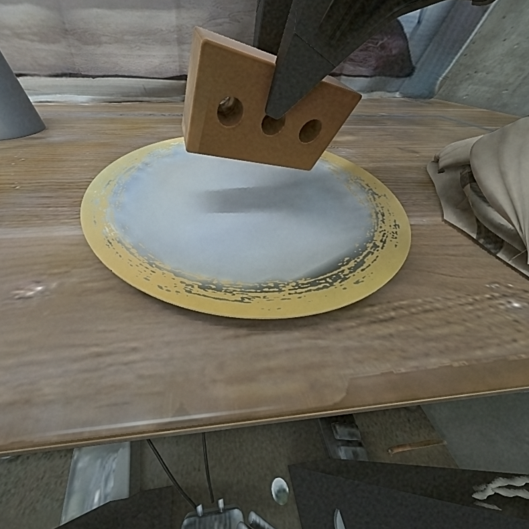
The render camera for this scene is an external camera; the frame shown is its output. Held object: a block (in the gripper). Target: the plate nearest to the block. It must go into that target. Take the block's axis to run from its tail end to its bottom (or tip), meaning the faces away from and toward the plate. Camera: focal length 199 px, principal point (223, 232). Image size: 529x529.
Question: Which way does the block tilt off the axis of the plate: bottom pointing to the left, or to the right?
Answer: left
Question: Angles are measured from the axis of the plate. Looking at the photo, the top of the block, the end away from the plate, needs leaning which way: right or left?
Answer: left
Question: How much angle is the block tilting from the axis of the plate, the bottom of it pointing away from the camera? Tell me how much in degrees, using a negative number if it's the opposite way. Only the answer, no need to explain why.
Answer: 5
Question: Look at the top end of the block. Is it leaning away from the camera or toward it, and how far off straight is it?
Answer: Toward the camera, 5 degrees
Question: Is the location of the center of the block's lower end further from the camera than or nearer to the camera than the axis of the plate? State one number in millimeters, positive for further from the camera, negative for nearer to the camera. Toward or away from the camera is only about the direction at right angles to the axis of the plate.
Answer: -13.1
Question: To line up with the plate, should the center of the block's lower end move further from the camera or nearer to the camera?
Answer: further
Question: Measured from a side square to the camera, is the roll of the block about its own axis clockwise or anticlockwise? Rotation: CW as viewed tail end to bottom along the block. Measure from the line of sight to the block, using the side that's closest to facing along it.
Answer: anticlockwise
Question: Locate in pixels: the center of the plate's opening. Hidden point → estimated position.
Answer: (241, 178)
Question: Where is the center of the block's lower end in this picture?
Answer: (248, 150)
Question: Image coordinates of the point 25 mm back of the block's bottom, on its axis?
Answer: (262, 116)
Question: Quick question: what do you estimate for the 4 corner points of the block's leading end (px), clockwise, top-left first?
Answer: (181, 127), (293, 148), (310, 171), (185, 152)
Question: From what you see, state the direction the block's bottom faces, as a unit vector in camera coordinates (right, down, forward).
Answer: [-0.28, 0.62, 0.73]
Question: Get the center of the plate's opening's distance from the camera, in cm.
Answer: 18.9 cm
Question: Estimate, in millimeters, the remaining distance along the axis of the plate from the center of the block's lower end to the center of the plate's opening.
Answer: 29.9 mm
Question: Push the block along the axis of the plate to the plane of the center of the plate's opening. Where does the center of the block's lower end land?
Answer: (244, 185)
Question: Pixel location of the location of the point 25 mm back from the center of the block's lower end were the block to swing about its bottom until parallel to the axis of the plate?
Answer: (253, 113)
